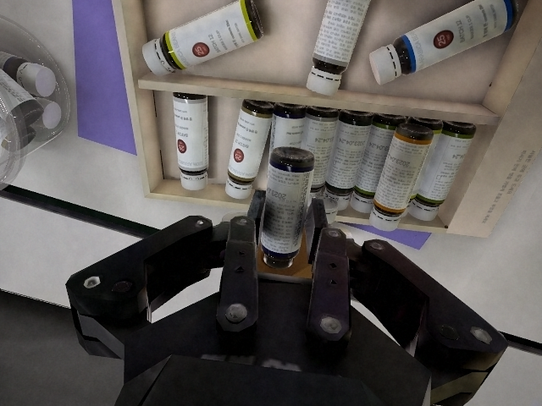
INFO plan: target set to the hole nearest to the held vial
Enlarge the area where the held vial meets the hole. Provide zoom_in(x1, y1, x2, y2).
zoom_in(150, 100, 390, 340)
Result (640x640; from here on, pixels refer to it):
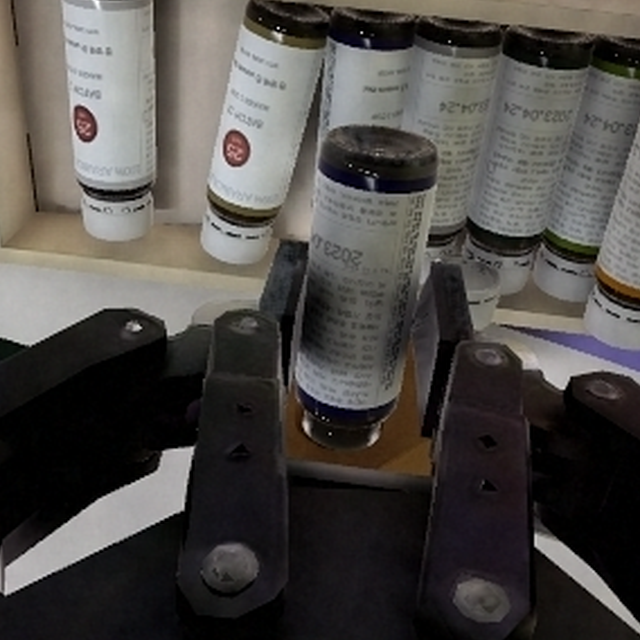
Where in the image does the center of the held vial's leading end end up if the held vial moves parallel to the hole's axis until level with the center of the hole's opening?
(333, 481)
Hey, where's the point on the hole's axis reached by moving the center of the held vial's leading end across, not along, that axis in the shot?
(345, 364)
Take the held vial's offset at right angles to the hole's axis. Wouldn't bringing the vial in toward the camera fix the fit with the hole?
No
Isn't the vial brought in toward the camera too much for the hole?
Yes
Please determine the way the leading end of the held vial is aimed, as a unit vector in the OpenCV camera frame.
[-0.10, 0.89, 0.45]
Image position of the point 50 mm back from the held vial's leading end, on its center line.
(368, 233)
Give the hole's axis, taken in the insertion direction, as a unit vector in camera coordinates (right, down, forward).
[-0.09, 0.84, 0.53]
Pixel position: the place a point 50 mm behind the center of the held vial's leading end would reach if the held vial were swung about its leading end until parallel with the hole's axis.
(368, 242)
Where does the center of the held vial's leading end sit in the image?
(341, 425)
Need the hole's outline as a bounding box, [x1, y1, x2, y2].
[293, 388, 383, 450]
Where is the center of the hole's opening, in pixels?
(338, 417)
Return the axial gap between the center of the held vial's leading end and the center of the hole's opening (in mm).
18.5 mm
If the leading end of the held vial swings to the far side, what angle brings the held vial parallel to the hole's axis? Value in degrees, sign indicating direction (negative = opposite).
5
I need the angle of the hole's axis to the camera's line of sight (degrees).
48°
